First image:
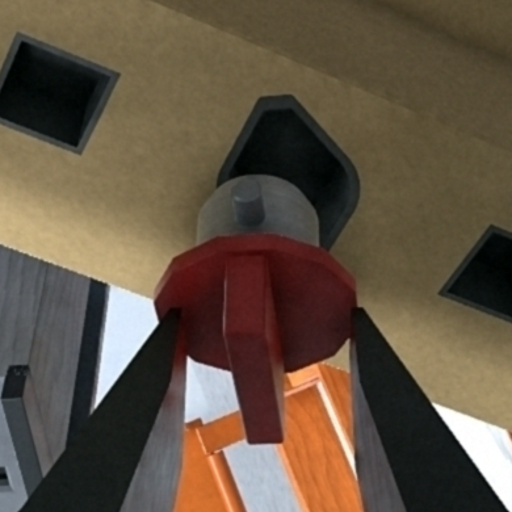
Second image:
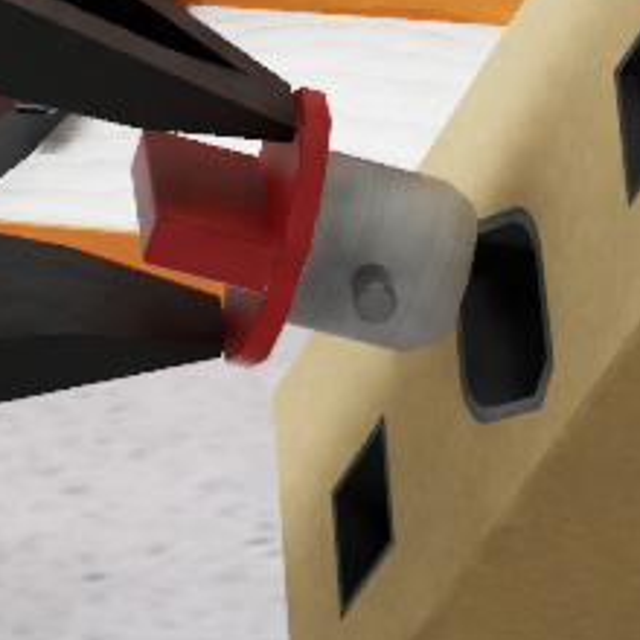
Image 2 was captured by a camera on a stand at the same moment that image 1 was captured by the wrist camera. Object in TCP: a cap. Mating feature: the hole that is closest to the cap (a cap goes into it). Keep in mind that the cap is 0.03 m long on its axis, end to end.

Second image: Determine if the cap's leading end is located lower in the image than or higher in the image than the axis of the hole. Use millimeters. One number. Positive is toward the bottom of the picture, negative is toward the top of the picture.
-3.2
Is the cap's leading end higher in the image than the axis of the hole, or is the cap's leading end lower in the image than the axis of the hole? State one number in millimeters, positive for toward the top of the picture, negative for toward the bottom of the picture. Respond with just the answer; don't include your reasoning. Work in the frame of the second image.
3.2
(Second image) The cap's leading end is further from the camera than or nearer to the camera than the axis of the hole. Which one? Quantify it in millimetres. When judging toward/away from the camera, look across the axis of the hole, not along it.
3.5 mm nearer
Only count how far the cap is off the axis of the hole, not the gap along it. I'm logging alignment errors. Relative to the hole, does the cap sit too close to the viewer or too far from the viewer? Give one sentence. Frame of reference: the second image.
It sits too close to the viewer.
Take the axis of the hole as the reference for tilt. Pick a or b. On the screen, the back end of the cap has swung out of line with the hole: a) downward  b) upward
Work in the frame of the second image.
b
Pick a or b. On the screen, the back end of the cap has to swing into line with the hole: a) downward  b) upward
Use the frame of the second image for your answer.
a
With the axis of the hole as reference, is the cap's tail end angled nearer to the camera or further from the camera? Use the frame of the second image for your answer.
Further
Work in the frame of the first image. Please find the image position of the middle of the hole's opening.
(288, 190)
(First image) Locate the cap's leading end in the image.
(258, 208)
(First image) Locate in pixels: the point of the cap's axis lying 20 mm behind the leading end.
(256, 322)
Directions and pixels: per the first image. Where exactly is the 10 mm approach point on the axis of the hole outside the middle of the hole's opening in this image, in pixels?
(289, 233)
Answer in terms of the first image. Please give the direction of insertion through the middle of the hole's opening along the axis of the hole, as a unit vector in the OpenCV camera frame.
[0.04, -0.53, 0.85]
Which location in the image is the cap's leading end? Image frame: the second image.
(454, 274)
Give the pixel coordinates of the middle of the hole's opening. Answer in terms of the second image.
(500, 315)
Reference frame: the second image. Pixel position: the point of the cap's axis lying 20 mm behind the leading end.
(250, 221)
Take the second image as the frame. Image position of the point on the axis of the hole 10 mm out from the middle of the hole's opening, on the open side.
(402, 299)
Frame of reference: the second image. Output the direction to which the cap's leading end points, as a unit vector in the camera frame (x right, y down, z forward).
[0.93, 0.23, 0.27]
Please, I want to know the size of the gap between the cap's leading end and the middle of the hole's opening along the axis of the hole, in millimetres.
6.5
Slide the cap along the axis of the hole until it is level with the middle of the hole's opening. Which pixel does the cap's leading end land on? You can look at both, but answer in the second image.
(518, 284)
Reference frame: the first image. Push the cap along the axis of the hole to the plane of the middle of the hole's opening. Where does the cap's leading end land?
(258, 181)
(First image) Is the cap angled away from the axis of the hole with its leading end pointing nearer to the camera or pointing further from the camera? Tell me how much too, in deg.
9.6 degrees nearer
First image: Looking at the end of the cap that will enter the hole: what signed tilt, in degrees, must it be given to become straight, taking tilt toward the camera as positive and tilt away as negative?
-9.6°
